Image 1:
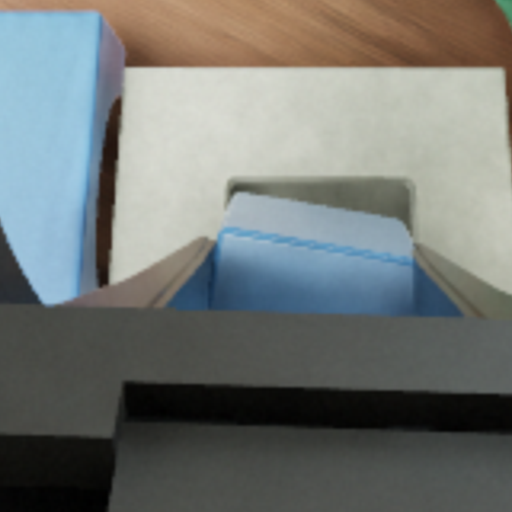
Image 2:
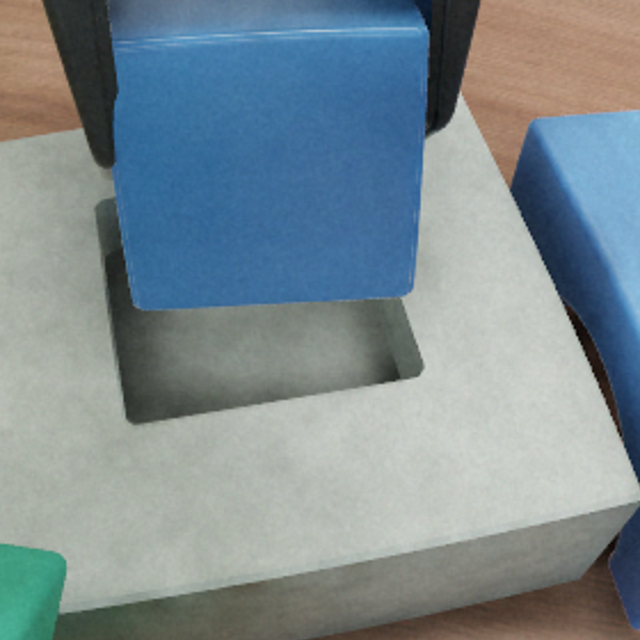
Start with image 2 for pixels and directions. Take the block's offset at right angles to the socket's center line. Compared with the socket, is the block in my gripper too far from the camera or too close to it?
It's too far from the camera.

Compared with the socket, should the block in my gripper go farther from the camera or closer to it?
It should go closer to the camera.

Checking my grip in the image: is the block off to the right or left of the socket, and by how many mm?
Right, 2 mm

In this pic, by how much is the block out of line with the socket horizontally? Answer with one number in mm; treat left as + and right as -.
-2 mm

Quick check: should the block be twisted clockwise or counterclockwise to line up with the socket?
counterclockwise

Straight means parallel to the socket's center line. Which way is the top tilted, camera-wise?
Away from the camera.

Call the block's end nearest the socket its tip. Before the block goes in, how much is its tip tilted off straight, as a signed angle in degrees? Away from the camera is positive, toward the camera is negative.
-15°

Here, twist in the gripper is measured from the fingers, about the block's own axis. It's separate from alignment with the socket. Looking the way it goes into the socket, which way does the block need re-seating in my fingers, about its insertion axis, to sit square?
Counterclockwise

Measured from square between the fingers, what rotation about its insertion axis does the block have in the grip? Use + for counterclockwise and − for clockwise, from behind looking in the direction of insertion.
-8°

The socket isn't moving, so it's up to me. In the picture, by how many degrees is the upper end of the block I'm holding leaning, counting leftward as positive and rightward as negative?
3°
